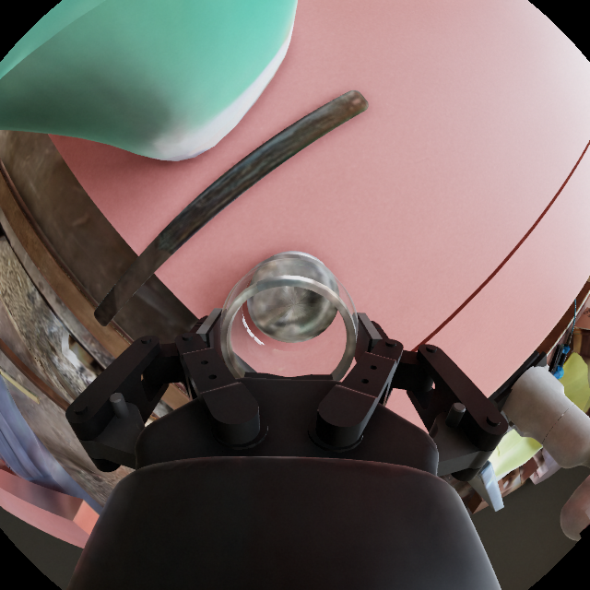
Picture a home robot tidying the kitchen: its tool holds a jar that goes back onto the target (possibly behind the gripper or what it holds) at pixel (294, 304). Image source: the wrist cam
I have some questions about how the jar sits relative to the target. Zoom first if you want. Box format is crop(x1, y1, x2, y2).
crop(200, 240, 350, 390)
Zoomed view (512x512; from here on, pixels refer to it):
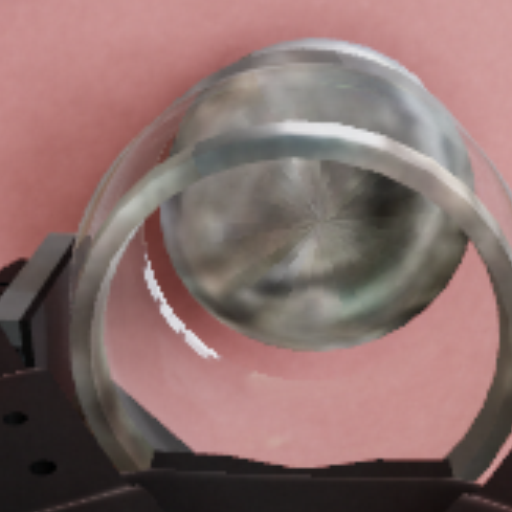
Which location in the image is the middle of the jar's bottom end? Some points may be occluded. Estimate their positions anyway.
(308, 232)
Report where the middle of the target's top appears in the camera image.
(320, 219)
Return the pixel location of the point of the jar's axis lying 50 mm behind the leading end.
(301, 329)
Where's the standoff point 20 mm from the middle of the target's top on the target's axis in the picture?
(326, 257)
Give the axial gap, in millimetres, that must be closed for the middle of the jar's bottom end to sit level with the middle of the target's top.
6.5 mm
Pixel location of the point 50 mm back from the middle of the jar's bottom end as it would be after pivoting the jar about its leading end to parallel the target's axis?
(324, 352)
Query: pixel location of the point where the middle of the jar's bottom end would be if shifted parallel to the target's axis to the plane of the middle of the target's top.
(306, 220)
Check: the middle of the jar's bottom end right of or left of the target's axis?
Left
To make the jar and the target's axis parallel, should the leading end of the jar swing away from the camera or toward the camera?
Toward
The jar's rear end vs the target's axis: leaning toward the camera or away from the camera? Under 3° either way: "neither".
Toward
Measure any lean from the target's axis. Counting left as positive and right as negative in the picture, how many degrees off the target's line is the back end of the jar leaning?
3°
